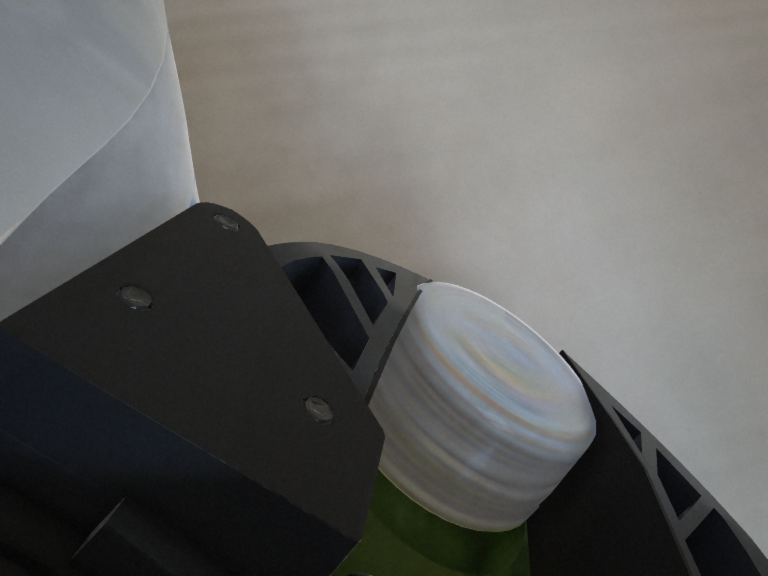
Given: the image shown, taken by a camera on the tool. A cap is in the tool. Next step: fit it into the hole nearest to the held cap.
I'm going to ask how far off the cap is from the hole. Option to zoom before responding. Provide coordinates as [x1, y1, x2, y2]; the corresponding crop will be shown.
[320, 236, 660, 576]
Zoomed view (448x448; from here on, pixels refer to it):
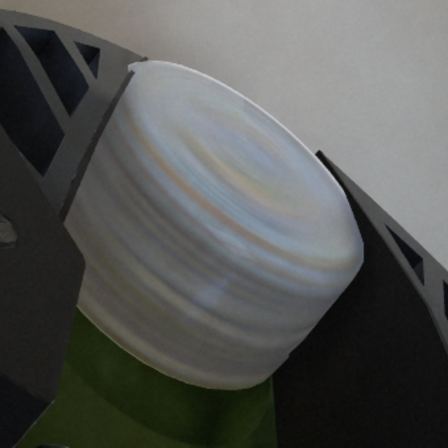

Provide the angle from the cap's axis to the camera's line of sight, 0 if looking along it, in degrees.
59

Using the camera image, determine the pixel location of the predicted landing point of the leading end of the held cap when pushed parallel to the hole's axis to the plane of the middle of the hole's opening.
(141, 275)

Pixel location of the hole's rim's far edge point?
(197, 235)

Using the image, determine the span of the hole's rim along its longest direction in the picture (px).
339

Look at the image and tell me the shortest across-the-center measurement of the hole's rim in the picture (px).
181

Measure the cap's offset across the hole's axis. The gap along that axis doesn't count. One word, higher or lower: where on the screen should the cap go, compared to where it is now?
lower

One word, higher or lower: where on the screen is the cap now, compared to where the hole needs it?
higher

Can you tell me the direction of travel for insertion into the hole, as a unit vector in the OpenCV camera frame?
[-0.58, 0.70, 0.41]

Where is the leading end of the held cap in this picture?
(156, 261)

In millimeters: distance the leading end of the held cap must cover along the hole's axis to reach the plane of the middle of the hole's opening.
3.3 mm

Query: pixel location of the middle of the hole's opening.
(143, 289)

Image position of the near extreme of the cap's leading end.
(89, 325)

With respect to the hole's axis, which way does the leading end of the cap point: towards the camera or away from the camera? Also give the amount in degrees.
0°

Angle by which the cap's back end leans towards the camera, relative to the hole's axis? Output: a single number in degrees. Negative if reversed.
0

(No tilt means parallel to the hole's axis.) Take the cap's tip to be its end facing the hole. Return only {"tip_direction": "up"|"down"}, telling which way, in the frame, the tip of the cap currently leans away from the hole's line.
{"tip_direction": "down"}

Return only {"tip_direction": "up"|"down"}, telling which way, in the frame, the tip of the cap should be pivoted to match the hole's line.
{"tip_direction": "up"}

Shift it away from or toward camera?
Toward

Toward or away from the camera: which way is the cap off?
Away from the camera
